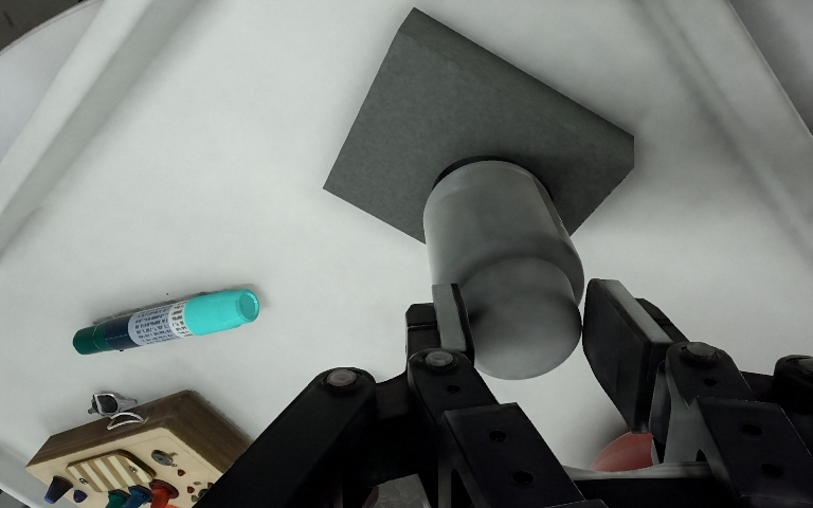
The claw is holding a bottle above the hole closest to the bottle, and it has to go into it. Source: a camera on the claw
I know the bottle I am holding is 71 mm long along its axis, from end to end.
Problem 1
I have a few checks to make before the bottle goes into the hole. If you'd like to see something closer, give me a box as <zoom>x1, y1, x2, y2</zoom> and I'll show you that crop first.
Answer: <zoom>260, 10, 680, 430</zoom>
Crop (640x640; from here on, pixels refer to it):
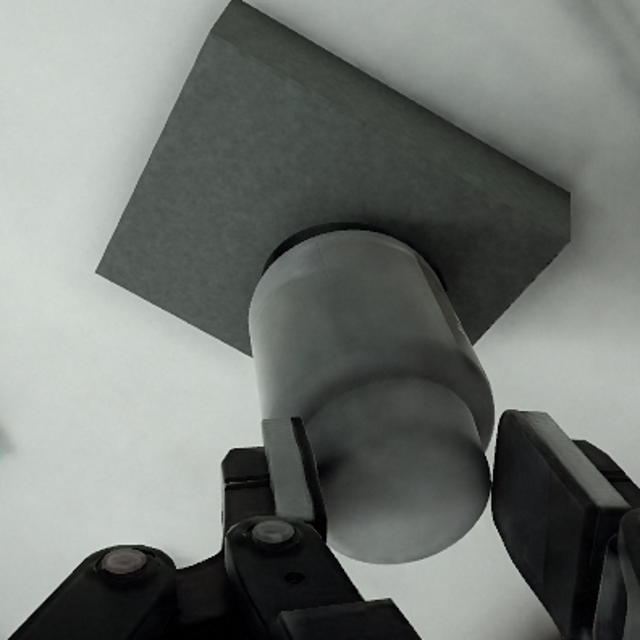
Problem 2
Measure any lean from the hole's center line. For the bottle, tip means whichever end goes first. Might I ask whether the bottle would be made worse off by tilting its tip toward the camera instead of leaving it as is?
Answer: No
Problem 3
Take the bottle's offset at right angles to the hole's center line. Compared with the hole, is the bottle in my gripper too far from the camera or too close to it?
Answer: It's too close to the camera.
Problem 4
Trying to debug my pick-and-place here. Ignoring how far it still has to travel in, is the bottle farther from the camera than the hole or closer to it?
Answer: Closer
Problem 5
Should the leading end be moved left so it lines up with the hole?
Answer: no
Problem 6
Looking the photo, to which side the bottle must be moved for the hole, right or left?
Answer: Right
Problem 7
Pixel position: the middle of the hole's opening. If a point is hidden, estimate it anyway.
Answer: [352, 297]
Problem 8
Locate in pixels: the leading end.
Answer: [343, 311]
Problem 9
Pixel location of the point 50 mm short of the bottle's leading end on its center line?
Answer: [381, 427]
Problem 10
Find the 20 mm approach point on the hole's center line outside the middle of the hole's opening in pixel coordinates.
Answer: [338, 349]
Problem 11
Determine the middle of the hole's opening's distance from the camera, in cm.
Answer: 23.6 cm
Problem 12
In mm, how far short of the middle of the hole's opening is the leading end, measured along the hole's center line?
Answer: 10.3 mm
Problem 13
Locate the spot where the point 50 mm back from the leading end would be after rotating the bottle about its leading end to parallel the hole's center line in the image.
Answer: [301, 464]
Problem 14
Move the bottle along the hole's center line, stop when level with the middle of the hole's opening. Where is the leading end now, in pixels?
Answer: [350, 286]
